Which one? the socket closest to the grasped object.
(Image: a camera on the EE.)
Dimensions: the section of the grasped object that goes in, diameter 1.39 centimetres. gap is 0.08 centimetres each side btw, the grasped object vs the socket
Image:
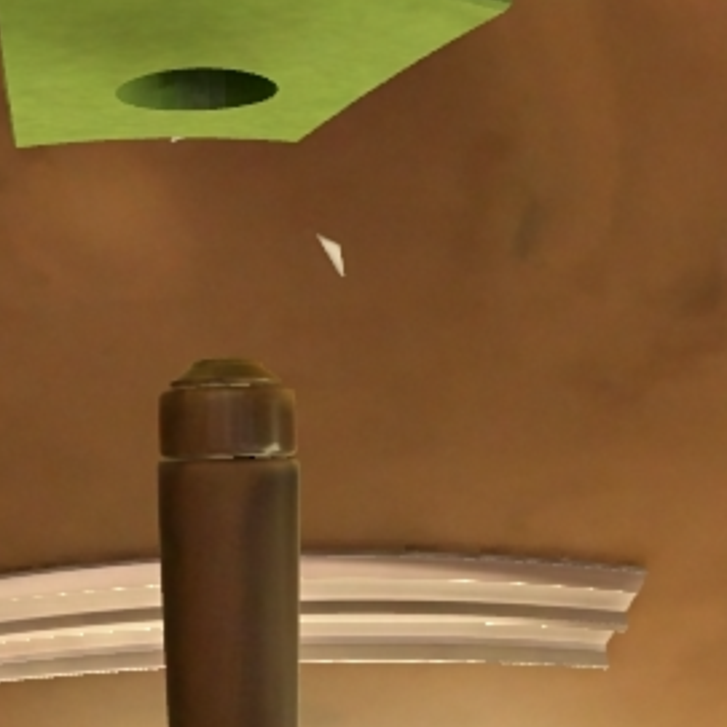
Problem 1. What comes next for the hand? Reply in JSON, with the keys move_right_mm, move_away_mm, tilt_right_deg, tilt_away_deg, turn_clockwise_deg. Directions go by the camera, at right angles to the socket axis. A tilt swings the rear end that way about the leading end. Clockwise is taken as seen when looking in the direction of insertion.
{"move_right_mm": -2.1, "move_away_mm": 3.8, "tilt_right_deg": 0, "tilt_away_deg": 6, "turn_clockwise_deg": 0}
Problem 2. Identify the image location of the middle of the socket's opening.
(196,91)
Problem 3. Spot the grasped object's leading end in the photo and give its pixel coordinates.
(225,360)
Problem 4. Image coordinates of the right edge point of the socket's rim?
(278,90)
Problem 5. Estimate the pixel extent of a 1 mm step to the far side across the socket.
2.8
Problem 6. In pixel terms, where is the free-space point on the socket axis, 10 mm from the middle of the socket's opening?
(199,176)
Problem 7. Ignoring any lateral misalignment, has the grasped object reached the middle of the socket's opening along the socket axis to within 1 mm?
No
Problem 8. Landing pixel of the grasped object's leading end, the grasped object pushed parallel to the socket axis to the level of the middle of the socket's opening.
(219,79)
